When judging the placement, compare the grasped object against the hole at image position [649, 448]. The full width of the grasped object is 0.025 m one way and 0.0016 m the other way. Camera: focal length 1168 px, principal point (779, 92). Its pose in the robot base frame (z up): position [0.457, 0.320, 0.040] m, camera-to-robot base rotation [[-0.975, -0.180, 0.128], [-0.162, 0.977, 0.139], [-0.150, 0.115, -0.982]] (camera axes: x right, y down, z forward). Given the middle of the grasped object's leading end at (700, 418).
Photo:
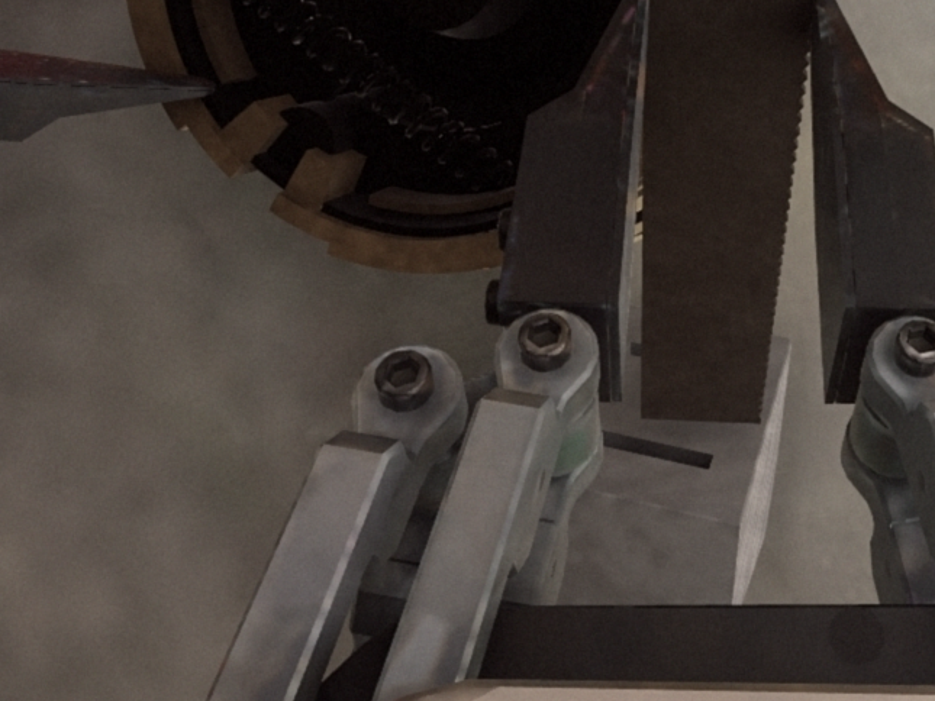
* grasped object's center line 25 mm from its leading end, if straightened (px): (707, 330)

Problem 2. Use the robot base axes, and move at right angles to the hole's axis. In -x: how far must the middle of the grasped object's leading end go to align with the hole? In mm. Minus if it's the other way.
-10.9

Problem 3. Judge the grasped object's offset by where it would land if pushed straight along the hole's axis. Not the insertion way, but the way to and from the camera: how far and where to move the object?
2.9 mm farther from the camera

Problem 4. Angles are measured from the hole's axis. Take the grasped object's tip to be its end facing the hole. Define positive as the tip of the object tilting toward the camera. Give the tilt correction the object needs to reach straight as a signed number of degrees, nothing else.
10

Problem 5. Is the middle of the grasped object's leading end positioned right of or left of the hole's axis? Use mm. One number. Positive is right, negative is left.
+10.5

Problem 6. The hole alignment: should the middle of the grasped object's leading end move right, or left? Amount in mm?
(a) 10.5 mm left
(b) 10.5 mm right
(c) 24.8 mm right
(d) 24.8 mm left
a

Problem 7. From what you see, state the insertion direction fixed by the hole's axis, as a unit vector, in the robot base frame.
[0.00, 0.91, -0.41]

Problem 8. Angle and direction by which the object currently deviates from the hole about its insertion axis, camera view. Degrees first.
13° counterclockwise

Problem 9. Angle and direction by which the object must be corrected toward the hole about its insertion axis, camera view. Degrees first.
13° clockwise
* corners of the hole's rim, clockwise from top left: (592, 427), (713, 454), (709, 469), (585, 442)
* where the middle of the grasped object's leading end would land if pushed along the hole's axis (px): (697, 460)
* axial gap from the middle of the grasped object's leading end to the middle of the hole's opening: 13.3 mm
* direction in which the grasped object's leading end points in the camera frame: [-0.09, 0.73, 0.68]

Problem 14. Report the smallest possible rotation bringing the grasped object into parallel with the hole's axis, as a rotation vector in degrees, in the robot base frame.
[10, 1, 2]
